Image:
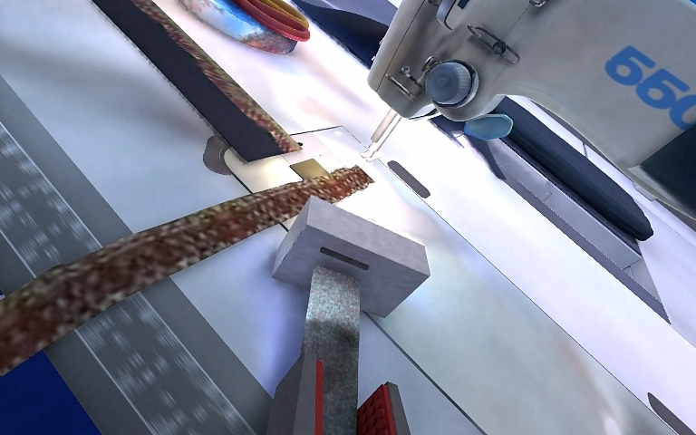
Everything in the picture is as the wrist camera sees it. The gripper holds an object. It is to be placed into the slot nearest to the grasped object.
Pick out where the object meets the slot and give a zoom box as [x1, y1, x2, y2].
[160, 105, 490, 435]
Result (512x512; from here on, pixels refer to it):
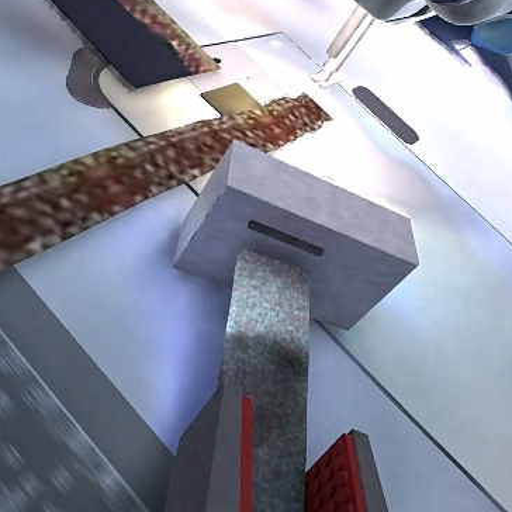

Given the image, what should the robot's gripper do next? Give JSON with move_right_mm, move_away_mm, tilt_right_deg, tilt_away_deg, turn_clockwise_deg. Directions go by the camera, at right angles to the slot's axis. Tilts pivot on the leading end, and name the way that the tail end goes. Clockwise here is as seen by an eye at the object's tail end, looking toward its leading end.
{"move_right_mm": 3.6, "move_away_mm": -5.5, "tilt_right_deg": 2, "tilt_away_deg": -2, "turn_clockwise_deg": 4}

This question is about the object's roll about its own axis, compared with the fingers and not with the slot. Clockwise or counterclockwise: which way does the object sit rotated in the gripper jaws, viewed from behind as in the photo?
Counterclockwise

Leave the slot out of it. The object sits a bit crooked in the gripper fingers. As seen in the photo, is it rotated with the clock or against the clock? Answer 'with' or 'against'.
against

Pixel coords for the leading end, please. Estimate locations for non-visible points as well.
[275, 259]

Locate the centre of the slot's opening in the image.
[286, 238]

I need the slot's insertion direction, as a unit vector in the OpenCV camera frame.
[0.01, -0.64, 0.77]

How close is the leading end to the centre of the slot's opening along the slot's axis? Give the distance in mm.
5 mm

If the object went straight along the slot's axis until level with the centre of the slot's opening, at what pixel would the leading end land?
[275, 249]

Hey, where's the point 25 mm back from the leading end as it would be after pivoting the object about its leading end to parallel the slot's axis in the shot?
[272, 323]

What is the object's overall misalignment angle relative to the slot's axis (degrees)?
3
